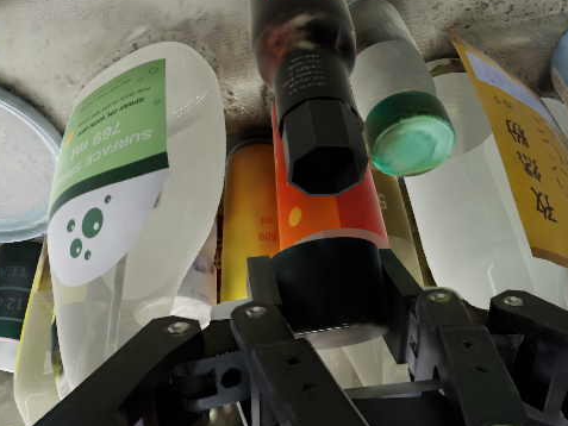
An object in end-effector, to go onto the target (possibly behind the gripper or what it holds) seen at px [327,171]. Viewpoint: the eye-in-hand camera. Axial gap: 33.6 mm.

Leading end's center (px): [323, 257]
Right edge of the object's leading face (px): [378, 249]
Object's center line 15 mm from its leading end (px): [329, 305]
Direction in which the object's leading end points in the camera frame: [-0.06, -0.92, 0.39]
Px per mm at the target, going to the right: 2.9
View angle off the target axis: 49°
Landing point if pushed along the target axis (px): [311, 174]
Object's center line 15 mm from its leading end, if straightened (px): [328, 301]

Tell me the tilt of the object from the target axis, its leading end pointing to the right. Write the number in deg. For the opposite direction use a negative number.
0

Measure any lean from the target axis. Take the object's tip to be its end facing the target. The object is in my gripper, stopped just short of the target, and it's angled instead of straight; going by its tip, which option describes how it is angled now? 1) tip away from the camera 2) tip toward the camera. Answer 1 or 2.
2

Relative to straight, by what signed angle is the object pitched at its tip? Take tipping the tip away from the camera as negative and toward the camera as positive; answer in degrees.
+13°
